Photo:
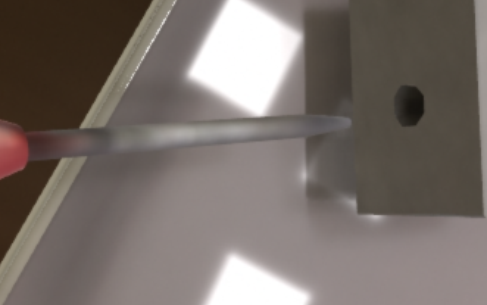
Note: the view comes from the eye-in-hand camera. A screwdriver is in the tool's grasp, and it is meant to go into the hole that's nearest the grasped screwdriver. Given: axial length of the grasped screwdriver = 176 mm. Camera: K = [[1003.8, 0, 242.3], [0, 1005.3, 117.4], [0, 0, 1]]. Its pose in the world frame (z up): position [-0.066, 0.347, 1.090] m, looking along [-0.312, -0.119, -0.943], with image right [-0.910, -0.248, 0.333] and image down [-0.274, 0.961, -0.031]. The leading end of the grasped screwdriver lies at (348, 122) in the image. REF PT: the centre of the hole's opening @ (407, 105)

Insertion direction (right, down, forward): [0.79, 0.00, 0.62]
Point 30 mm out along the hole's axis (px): (330, 104)
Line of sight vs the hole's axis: 42°
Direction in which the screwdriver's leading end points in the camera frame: [0.77, -0.05, 0.63]
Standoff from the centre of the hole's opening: 25.0 mm
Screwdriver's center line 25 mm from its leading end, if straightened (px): (276, 122)
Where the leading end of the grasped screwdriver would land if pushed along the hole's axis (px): (412, 122)
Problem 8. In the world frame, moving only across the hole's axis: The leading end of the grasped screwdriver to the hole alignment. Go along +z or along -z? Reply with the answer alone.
-z
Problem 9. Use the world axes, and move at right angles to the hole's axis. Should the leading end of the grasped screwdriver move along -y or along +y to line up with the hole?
-y
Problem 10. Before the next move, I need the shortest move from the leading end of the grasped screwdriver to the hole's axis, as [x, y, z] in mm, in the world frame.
[1.9, -4.5, -1.6]
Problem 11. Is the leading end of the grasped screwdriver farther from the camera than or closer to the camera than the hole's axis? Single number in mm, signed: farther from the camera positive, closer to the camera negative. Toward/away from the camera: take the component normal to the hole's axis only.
-1.9
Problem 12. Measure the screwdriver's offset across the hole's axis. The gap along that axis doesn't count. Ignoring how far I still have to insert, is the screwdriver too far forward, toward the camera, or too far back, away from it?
It's too far forward.
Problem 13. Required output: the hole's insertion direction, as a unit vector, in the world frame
[-0.91, -0.27, -0.32]
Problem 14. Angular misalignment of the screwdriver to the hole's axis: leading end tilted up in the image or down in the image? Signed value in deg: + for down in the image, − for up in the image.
-3
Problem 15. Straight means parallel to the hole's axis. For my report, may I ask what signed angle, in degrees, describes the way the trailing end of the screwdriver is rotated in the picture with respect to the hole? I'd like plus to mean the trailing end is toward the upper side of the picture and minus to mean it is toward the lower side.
-3°
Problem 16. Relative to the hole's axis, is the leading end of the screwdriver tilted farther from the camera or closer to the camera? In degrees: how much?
1° farther
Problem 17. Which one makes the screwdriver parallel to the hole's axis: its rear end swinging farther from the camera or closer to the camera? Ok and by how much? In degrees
1° farther
